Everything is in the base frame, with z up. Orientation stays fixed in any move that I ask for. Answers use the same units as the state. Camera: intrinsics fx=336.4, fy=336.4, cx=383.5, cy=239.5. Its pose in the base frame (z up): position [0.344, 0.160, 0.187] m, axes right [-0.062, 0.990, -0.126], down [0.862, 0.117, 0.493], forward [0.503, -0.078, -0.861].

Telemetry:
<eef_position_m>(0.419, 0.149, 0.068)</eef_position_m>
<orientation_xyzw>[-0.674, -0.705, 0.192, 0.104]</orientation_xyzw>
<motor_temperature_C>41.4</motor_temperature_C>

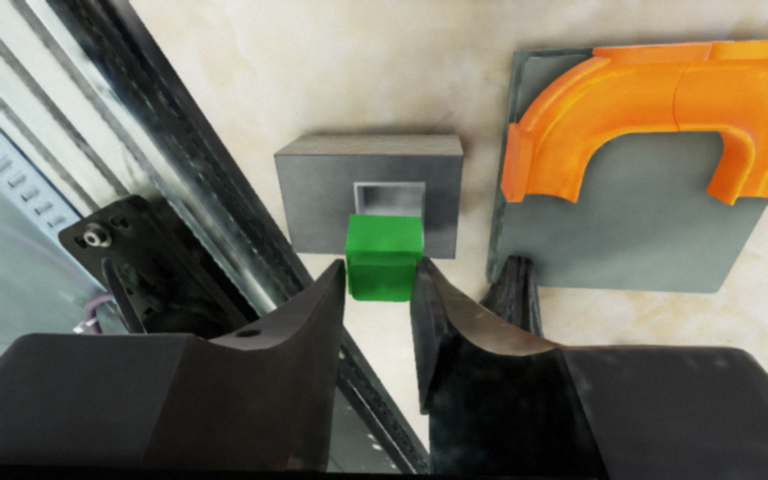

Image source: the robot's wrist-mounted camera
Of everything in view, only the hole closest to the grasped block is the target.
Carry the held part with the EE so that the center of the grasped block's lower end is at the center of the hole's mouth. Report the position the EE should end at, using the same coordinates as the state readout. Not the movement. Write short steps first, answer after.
Now at (0.419, 0.149, 0.068)
Move by (-0.003, 0.000, -0.017)
x: 0.419 - 0.003 = 0.416
y: 0.149 + 0.000 = 0.149
z: 0.068 - 0.017 = 0.051
So: (0.416, 0.149, 0.051)

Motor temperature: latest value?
41.4 C

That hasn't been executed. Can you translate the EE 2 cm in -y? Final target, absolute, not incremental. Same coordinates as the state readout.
(0.419, 0.129, 0.068)
